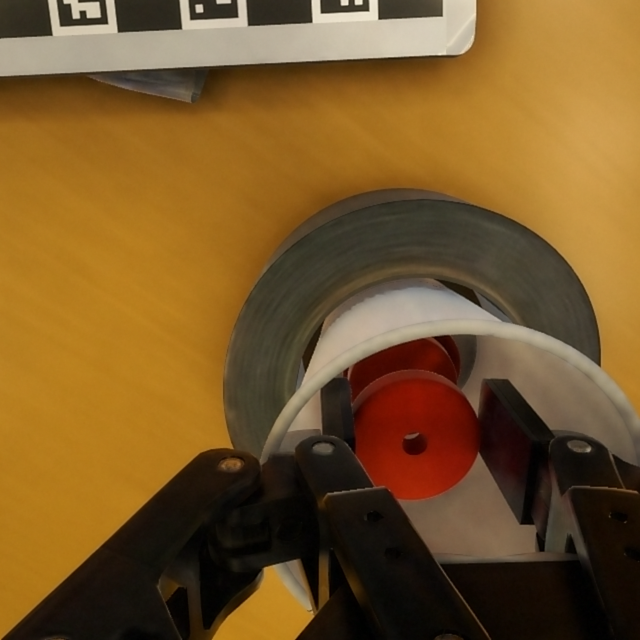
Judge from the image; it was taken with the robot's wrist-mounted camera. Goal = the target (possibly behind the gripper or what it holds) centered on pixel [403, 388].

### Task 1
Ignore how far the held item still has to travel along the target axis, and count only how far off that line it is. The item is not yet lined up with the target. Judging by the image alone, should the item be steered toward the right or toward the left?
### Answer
Toward the right
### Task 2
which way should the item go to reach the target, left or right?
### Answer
right
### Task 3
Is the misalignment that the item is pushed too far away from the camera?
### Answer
No
